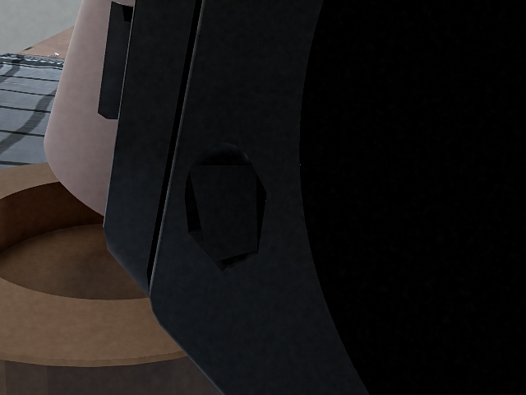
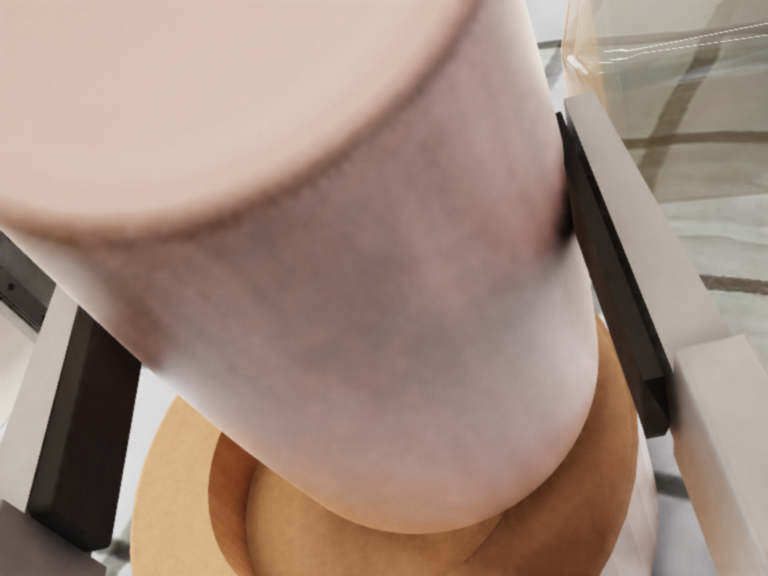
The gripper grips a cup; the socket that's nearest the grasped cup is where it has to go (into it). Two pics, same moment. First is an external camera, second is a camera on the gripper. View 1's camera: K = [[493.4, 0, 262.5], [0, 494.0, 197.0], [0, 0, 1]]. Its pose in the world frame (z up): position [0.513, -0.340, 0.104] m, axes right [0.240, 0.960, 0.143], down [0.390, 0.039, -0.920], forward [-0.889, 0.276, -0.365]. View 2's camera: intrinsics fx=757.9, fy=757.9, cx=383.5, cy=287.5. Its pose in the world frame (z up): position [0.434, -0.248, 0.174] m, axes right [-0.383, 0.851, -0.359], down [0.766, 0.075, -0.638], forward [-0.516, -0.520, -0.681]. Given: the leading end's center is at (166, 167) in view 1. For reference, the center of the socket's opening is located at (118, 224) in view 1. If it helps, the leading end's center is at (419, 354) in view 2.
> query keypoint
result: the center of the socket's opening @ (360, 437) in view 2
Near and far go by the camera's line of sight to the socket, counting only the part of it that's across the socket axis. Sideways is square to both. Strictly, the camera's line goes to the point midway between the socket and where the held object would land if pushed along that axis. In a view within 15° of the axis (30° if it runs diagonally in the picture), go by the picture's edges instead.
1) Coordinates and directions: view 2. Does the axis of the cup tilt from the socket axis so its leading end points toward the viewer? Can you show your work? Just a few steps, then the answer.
If it were straight, the cup would be seen about 41° from end-on
It's seen about 23° from end-on
Its upper end leans 41 - 23 = 18° toward the viewer, so its leading end points away from the viewer
Answer: No
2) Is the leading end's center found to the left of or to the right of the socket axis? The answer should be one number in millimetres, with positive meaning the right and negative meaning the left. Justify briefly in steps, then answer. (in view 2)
Leading end at (419, 354), socket at (360, 437)
Gap along the axis ≈ 14.0 mm
Pushed straight in, it lands at (439, 389)
Its miss has a component of 91.6 px to the right
Scale that way ≈ 4.35 px/mm
Offset = 91.6 / 4.35 = 21.1 mm
Answer: +21.1
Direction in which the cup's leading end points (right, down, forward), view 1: [-0.39, 0.78, 0.49]
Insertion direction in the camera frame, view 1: [-0.14, 0.92, 0.37]
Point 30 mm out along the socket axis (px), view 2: (304, 362)
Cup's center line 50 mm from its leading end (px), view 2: (355, 248)
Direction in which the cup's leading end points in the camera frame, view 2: [0.25, 0.42, 0.87]
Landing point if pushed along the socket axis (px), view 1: (163, 205)
